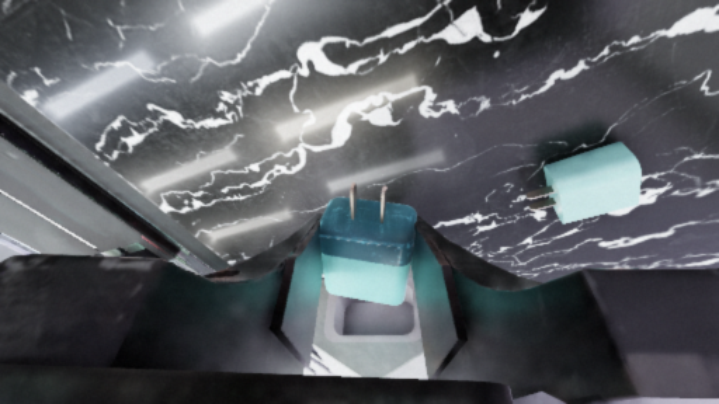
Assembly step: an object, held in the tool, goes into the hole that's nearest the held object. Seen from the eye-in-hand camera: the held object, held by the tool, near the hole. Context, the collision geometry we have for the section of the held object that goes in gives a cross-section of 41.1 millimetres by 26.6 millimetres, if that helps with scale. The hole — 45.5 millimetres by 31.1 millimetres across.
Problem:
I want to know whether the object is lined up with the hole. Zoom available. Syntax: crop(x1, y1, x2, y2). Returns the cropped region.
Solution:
crop(240, 154, 490, 404)
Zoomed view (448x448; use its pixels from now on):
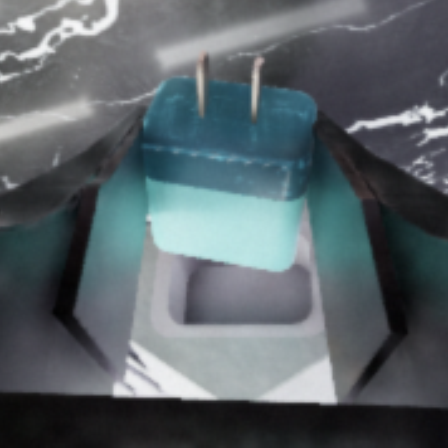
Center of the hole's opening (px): [239, 276]
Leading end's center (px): [228, 228]
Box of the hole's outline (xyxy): [165, 230, 314, 325]
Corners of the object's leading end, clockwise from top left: [175, 186], [298, 206], [290, 277], [152, 252]
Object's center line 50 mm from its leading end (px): [229, 97]
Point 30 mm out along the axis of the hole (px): [225, 228]
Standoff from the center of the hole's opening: 26 mm
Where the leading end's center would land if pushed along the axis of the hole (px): [239, 269]
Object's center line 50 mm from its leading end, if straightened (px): [196, 116]

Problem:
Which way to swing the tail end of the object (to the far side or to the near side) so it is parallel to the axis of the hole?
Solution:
Near side

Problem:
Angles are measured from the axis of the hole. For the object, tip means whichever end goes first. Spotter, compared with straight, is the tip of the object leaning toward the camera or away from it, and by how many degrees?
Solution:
Toward the camera, 5°

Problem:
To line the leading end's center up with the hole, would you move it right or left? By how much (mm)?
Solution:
Left, 1 mm

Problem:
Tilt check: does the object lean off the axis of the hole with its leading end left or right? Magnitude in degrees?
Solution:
Left, 10°

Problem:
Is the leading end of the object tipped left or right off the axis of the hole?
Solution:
Left

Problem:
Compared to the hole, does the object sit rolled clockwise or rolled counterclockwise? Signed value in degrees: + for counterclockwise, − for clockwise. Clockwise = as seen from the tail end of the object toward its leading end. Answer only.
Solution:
-9

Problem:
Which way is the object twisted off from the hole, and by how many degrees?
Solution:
Clockwise, 9°

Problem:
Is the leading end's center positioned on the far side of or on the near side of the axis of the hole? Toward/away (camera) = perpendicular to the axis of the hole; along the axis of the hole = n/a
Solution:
Far side

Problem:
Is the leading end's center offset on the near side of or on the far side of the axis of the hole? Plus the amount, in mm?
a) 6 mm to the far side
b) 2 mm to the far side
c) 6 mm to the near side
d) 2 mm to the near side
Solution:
b

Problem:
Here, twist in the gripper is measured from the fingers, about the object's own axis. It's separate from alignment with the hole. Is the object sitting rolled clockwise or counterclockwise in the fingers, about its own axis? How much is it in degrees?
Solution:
Clockwise, 10°
